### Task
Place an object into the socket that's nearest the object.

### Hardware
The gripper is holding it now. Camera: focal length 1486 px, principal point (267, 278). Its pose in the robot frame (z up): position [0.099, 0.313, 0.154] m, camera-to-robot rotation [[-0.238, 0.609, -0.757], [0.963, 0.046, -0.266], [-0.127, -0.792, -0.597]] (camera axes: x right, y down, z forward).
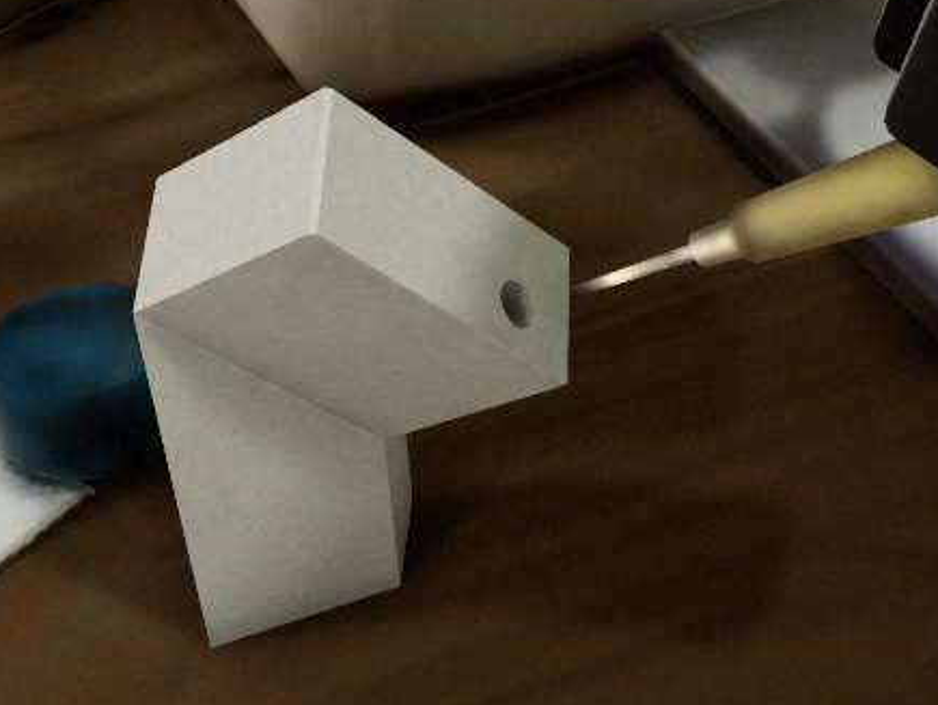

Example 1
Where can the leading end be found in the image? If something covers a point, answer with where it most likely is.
(568, 293)
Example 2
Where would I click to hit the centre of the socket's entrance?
(517, 304)
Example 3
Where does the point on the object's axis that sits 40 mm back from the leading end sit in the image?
(917, 176)
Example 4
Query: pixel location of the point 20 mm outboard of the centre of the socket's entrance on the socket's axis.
(675, 248)
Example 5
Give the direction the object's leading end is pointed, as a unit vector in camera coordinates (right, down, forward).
[-0.70, 0.29, 0.65]
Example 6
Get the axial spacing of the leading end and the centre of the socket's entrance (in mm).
0.9 mm
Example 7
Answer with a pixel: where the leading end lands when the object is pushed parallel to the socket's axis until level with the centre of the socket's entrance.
(561, 296)
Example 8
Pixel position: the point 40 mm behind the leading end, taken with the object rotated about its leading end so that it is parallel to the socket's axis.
(911, 172)
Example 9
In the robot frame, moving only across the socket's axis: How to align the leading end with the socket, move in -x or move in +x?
+x
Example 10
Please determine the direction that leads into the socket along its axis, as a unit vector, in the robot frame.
[-0.17, -0.82, -0.55]
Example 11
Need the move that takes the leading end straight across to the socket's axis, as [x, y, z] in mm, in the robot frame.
[6.8, -4.1, 4.0]
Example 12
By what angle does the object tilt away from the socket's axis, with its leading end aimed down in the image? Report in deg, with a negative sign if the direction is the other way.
-1
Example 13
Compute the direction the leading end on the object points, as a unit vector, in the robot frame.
[-0.15, -0.83, -0.53]
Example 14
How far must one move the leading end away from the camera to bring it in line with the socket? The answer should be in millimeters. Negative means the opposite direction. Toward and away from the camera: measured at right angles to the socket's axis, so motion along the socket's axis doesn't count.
-8.9
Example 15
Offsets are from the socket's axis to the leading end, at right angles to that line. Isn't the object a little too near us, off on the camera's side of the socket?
No
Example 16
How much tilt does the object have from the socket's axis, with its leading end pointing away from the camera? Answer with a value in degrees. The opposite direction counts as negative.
-2
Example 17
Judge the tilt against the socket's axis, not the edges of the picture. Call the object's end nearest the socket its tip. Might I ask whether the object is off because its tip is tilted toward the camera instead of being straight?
Yes
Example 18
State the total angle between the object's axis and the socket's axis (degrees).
2°
